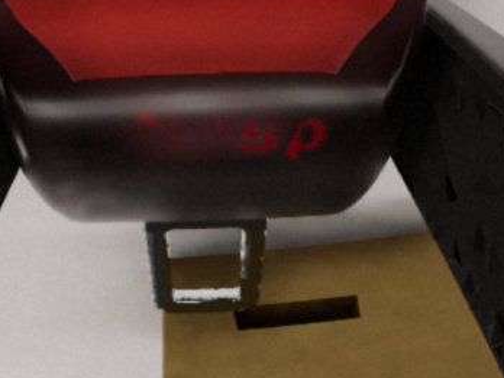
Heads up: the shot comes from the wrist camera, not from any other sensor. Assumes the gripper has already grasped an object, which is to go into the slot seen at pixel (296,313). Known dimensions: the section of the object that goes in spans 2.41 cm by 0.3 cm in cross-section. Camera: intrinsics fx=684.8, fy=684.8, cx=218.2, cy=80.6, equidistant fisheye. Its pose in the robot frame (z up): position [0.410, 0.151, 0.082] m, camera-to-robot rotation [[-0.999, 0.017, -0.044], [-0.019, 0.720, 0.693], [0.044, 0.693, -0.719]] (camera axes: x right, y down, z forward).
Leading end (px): x=206, y=307
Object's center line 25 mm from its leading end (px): x=204, y=234
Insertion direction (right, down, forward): [0.09, 0.71, 0.69]
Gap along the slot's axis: 10.7 mm
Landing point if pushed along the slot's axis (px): x=211, y=329

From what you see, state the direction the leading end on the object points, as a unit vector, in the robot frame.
[-0.01, 1.00, 0.05]

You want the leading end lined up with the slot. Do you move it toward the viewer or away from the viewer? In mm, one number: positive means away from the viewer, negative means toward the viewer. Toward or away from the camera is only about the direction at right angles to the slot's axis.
1.8

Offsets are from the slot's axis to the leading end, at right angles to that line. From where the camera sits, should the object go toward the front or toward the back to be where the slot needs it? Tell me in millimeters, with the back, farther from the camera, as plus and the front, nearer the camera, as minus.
+1.8 mm

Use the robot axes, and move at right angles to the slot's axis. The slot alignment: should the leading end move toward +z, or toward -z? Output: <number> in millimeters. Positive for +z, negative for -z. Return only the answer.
-2.2

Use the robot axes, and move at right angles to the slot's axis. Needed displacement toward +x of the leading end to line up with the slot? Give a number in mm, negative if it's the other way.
-18.0

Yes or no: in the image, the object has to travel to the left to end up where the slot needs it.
No

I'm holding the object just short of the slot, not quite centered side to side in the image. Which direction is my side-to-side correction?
Rightward.

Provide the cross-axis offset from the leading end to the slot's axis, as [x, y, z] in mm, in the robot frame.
[-18.0, -2.0, -2.2]

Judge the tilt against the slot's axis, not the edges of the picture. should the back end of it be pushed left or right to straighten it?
left

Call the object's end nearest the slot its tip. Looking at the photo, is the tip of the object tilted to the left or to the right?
To the left.

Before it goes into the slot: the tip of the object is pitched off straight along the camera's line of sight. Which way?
Toward the lens

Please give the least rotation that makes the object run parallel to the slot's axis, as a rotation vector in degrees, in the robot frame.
[-3, 0, 6]

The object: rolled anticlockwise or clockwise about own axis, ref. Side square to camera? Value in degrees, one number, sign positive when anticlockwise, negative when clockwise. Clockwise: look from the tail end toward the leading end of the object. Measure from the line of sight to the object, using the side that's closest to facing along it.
1
